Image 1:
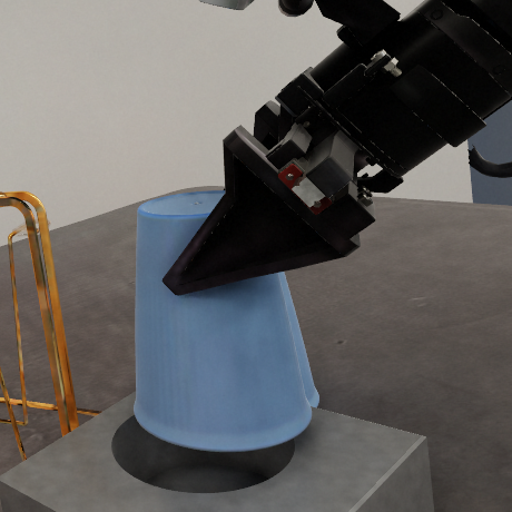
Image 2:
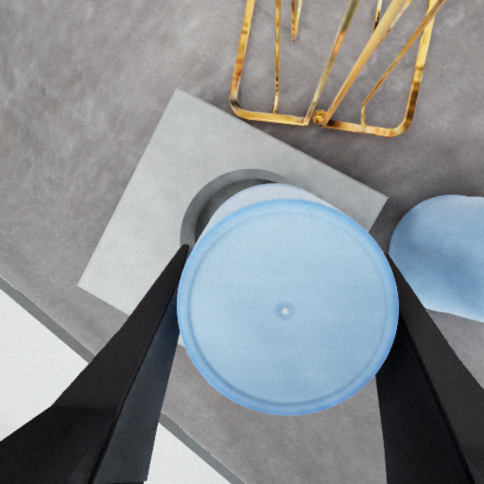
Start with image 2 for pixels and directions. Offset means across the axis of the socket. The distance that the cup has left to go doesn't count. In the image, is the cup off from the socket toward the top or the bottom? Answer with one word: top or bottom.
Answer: bottom
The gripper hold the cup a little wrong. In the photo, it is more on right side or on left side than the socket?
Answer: Right side
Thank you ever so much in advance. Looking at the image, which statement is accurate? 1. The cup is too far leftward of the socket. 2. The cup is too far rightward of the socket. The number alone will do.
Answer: 2
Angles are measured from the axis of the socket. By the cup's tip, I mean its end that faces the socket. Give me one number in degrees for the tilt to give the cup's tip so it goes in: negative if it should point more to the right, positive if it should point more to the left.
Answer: -2°
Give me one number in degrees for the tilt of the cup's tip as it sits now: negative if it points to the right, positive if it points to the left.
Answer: +2°
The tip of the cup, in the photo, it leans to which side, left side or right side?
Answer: left
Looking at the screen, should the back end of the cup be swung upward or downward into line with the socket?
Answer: upward
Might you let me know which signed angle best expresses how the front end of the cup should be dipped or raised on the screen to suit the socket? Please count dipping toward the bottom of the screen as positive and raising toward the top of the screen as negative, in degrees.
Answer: +2°
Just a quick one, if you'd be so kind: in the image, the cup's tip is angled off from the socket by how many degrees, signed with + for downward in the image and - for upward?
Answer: -2°
